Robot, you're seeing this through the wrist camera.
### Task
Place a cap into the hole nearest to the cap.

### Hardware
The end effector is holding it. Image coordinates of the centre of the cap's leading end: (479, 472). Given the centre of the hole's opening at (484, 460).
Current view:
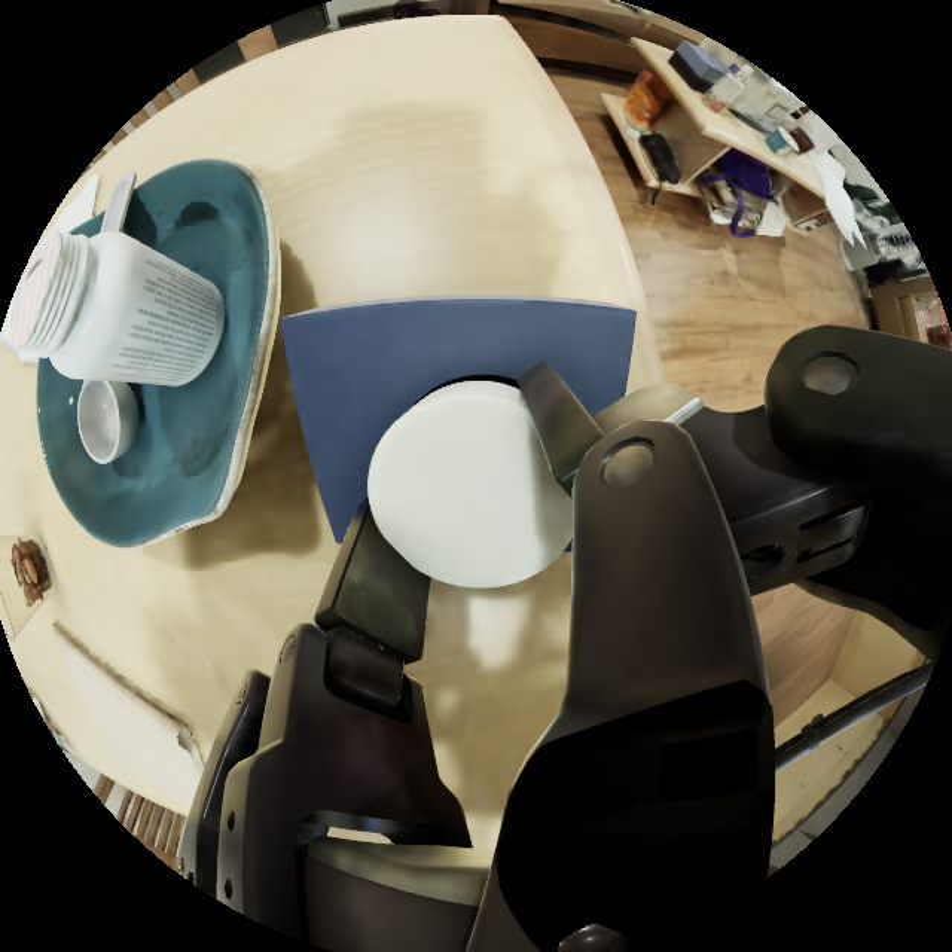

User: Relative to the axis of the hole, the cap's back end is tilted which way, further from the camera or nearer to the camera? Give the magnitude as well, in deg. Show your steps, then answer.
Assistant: If it were straight, the cap would be seen about 33° from end-on
It's seen about 24° from end-on
Its back end leans 33 - 24 = 9° nearer to the camera, so its leading end points further from the camera
Final answer: 9 degrees nearer
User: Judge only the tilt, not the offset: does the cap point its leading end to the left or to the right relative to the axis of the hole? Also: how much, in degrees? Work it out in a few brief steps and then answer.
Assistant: Leading end at (479, 472)
10 mm back along its center line: (475, 491)
If it were straight, that would be at (478, 497)
The difference has a component of 3.3 px to the left
At about 4.68 px/mm, that's 3.3 / 4.68 = 0.7 mm
Its back end leans asin(0.7 / 10) = 4° that way, so its leading end points to the right
Final answer: 4 degrees right
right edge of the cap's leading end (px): (571, 480)
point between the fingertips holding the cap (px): (471, 463)
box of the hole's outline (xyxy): [397, 374, 572, 527]
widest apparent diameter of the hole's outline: 175 px
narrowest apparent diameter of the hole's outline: 152 px
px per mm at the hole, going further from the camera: 3.4
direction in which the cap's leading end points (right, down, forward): [0.11, -0.40, 0.91]
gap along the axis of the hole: 6.1 mm
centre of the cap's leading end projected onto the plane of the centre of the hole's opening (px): (480, 459)
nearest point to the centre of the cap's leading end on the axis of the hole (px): (483, 473)
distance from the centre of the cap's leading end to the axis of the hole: 1.0 mm
